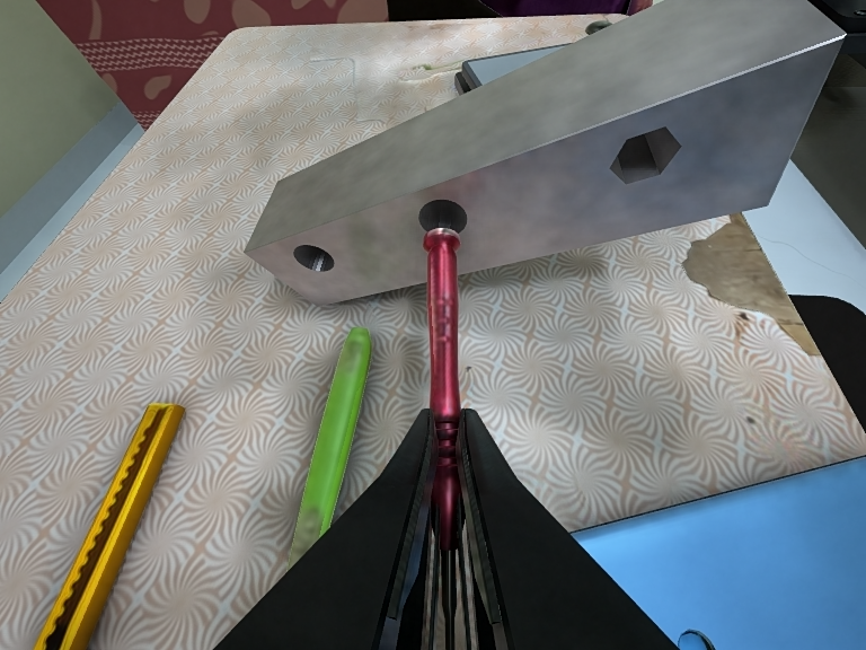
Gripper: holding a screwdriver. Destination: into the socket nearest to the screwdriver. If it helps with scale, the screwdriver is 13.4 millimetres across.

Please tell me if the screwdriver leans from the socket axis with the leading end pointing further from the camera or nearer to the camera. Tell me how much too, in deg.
6 degrees nearer
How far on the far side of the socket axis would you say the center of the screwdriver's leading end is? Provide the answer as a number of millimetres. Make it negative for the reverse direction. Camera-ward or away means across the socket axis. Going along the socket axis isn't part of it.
2.0
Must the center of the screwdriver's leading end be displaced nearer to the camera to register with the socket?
yes
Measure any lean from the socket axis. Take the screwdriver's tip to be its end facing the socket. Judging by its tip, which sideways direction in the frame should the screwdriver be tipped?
Right
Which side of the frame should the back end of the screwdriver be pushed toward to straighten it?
Left
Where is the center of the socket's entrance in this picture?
(442,219)
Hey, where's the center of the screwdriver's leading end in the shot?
(441,237)
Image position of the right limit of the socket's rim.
(467,222)
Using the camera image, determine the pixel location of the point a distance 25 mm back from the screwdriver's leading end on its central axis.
(442,298)
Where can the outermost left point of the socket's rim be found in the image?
(418,216)
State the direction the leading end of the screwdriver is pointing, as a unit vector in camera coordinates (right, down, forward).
[-0.01, -0.92, 0.40]
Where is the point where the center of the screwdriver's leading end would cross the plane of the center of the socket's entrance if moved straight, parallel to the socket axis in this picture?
(442,223)
